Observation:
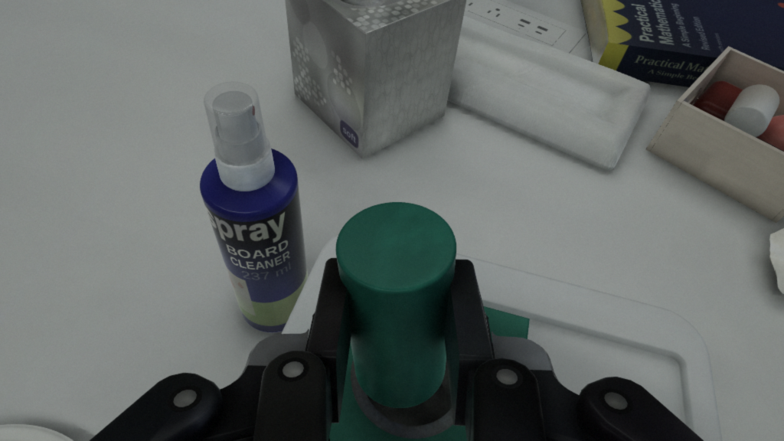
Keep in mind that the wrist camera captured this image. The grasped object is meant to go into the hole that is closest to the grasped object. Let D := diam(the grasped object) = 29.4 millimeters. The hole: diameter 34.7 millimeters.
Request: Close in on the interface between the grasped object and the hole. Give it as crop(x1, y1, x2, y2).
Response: crop(250, 161, 530, 441)
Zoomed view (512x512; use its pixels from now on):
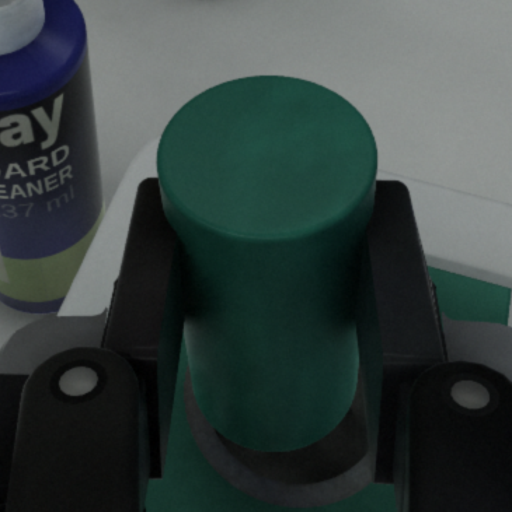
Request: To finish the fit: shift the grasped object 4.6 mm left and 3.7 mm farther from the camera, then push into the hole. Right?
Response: Not yet. That move goes the wrong way. Swing the grasped object's top 7.0 deg right and 4.9 deg closer to the camera, pivoting on its leading end. Shift the grasped object 4.6 mm right and 3.7 mm farther from the camera. Then guide it straight in.
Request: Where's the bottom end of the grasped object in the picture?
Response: (274, 373)
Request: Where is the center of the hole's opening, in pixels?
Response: (295, 390)
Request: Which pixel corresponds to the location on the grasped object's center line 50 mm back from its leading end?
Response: (269, 196)
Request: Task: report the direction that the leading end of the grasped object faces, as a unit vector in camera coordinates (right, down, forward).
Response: [0.03, 0.70, 0.71]
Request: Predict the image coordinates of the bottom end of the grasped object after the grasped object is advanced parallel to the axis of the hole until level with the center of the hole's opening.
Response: (268, 401)
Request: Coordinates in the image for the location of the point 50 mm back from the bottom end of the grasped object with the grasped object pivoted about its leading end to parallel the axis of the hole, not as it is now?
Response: (305, 230)
